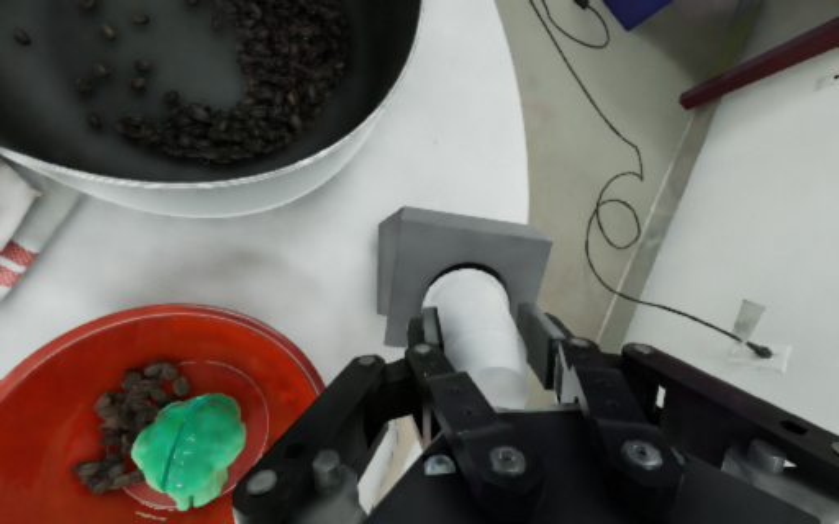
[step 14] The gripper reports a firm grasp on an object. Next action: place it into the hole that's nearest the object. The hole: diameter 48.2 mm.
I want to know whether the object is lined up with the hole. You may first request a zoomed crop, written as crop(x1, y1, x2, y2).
crop(330, 200, 550, 420)
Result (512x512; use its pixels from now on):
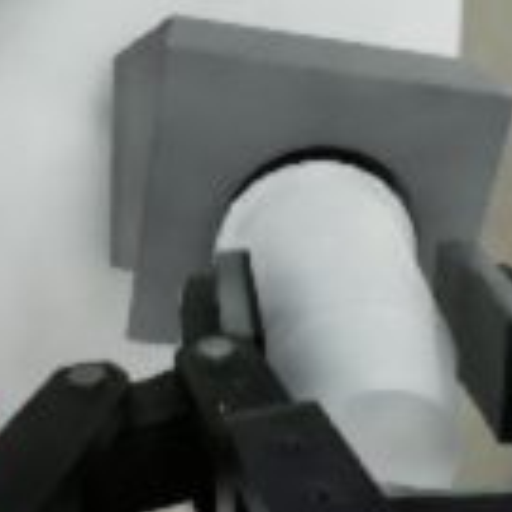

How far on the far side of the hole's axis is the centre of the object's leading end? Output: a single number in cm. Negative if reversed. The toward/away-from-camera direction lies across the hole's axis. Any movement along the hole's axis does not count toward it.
0.12

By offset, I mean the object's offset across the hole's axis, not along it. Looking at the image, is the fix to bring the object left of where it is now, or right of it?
The fix is to bring it right.

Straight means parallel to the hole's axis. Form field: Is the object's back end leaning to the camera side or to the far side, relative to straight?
The back end leans 2.7° to the far side.

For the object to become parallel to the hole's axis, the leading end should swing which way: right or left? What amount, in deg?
Right, 1.5°

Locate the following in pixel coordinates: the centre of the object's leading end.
(314, 253)

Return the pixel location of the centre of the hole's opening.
(319, 242)

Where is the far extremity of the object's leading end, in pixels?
(336, 335)

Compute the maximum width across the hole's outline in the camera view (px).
202 px

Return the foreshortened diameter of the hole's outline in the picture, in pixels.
183 px

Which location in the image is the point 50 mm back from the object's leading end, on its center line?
(356, 383)

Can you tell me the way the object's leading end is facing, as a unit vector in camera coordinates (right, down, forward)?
[-0.04, -0.36, 0.93]

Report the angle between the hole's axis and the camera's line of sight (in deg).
26.0°

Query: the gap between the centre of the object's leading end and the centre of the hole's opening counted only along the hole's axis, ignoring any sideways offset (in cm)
0.26 cm

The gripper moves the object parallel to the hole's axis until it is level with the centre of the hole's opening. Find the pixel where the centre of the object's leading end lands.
(312, 248)
